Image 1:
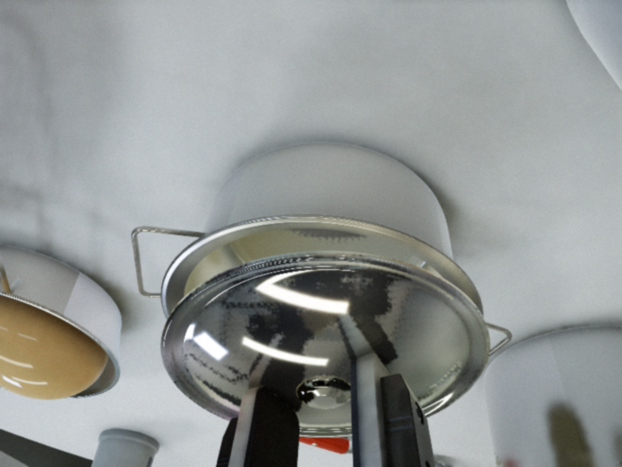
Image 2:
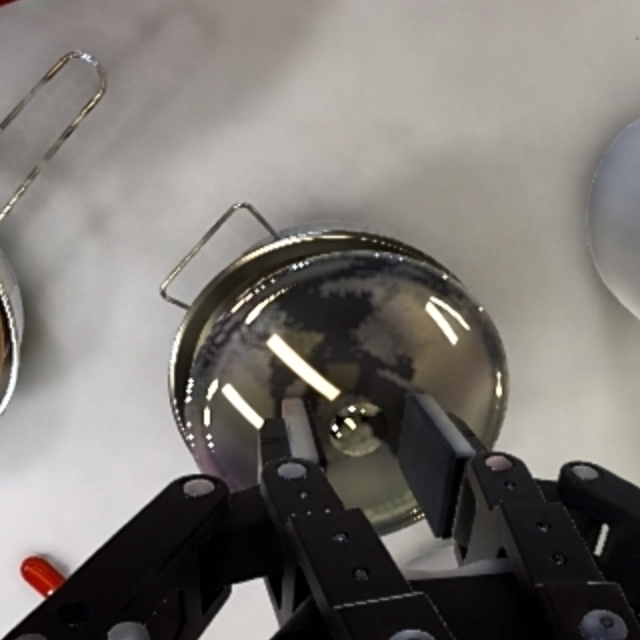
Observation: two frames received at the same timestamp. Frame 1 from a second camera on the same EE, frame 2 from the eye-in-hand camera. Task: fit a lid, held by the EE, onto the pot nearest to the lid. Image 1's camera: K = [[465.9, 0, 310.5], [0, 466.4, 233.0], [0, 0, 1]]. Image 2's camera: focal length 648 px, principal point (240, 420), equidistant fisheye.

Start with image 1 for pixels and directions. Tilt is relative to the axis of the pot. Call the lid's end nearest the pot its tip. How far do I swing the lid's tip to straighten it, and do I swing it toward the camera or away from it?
4°, toward the camera

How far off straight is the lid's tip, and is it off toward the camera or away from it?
4°, away from the camera

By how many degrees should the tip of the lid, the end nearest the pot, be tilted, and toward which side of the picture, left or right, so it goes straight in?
5° to the right

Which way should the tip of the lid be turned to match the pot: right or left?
Right

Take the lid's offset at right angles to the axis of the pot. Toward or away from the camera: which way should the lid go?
Away from the camera

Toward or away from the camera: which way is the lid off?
Toward the camera

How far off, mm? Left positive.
-3 mm

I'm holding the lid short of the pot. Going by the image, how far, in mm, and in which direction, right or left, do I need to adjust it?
3 mm, left
